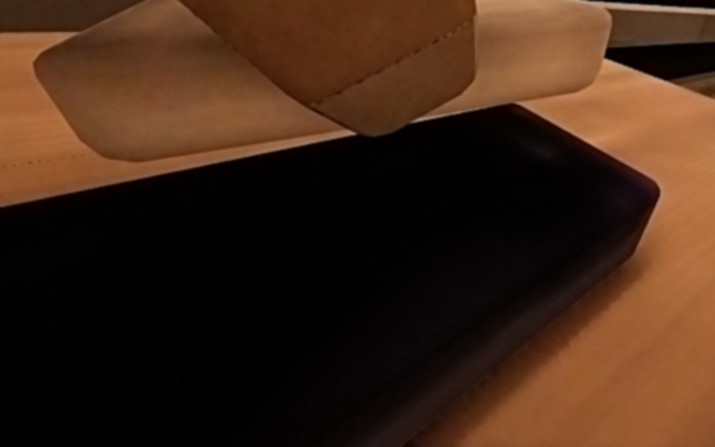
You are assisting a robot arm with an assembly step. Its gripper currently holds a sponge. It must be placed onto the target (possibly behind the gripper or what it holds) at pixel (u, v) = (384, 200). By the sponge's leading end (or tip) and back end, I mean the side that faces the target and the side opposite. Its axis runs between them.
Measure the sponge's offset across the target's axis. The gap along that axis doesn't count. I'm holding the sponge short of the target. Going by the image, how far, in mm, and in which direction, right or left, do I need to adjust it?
0.6 mm, right
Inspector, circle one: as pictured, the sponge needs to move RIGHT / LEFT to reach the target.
Right
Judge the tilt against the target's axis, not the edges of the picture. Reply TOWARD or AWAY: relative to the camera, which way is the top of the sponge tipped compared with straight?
TOWARD
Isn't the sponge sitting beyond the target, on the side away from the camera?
Yes
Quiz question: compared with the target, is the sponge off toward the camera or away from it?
Away from it
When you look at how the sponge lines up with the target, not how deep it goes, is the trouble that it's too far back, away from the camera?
Yes
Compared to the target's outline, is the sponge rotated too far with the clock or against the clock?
with
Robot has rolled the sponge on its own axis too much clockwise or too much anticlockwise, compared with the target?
clockwise
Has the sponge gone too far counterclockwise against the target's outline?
No
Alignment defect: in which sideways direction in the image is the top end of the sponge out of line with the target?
Left
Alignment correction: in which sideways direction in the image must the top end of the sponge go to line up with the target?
Right
